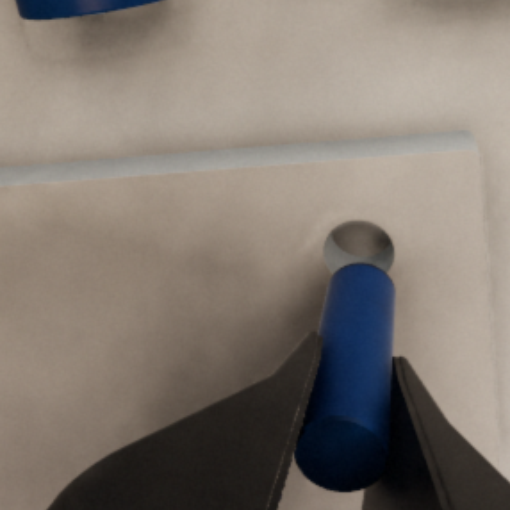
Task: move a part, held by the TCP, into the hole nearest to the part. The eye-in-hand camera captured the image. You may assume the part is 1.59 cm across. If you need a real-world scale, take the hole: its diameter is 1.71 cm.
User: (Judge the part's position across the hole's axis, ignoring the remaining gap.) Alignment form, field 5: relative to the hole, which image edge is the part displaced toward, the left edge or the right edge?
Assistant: Right edge
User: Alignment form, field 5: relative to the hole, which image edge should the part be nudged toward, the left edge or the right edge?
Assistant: Left edge
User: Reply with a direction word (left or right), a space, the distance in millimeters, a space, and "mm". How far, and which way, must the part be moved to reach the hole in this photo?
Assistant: left 1.8 mm
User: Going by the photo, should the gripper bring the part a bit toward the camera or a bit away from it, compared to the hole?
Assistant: A bit toward the camera, 3.7 mm.
